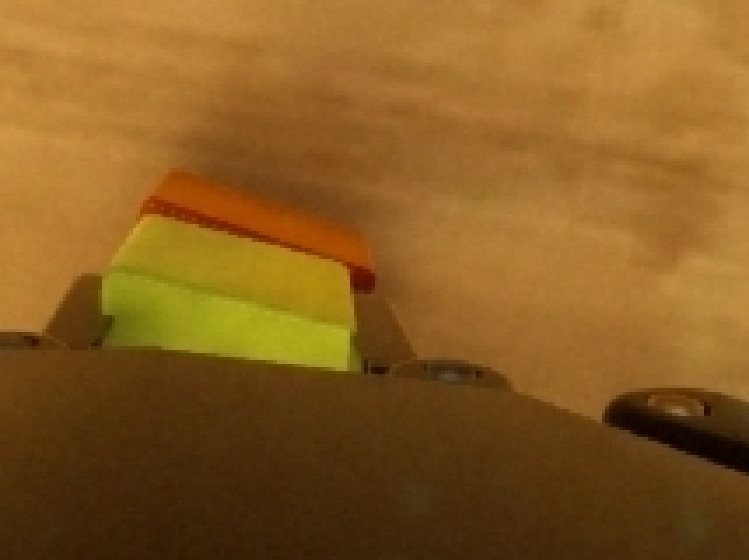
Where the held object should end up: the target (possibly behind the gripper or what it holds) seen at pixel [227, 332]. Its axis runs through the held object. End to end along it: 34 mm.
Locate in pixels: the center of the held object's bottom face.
(238,341)

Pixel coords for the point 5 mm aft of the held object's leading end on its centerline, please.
(236,351)

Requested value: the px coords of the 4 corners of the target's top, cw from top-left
(145,193), (380,274), (308,468), (80,388)

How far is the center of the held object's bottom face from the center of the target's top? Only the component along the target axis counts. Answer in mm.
Hard to tell when looking along the axis: roughly 0 to 14 mm. A look from the side would help.

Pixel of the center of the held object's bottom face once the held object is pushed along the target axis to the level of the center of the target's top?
(238,338)

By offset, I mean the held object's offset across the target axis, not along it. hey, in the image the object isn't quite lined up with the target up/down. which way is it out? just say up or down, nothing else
down

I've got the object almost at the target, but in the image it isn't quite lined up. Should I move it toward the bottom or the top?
top

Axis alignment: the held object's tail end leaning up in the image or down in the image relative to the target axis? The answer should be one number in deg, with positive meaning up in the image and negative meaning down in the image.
-1
